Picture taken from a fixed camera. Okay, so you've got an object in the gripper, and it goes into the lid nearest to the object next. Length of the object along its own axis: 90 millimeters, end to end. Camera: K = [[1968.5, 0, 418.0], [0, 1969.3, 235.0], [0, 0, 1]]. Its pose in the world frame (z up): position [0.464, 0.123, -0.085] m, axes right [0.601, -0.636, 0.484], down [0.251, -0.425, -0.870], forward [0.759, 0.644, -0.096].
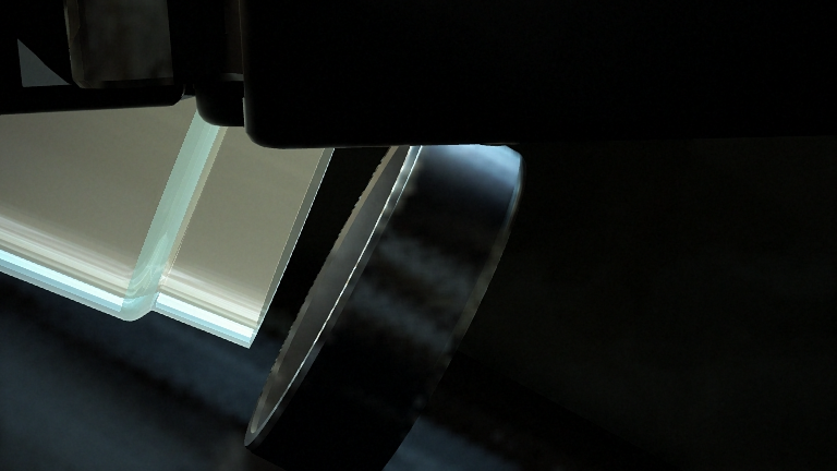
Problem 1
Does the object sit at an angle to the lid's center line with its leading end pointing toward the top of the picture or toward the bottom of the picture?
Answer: Up
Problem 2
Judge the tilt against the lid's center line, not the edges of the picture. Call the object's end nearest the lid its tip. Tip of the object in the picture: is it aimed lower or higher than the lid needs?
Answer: higher
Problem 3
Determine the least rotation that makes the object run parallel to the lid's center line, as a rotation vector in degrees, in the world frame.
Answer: [4, 4, 1]
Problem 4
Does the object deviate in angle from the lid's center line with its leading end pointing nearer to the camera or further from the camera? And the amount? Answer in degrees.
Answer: Nearer, 1.2°
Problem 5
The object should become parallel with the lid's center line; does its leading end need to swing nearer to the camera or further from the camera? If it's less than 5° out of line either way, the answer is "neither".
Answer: neither
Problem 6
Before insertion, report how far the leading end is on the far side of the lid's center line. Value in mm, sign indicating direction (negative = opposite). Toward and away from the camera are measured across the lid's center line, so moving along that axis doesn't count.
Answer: 0.6
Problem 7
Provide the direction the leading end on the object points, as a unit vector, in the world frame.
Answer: [0.72, -0.69, 0.11]
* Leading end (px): [312, 191]
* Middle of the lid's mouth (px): [334, 275]
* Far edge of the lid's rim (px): [323, 266]
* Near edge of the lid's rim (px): [347, 285]
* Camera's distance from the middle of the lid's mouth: 22.5 cm
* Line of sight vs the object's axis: 88.0°
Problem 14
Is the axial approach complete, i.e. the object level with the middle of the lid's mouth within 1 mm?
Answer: No
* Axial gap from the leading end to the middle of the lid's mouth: 6.6 mm
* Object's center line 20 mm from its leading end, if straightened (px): [156, 108]
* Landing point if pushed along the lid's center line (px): [363, 219]
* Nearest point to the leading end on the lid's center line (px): [283, 248]
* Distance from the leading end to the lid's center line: 7.2 mm
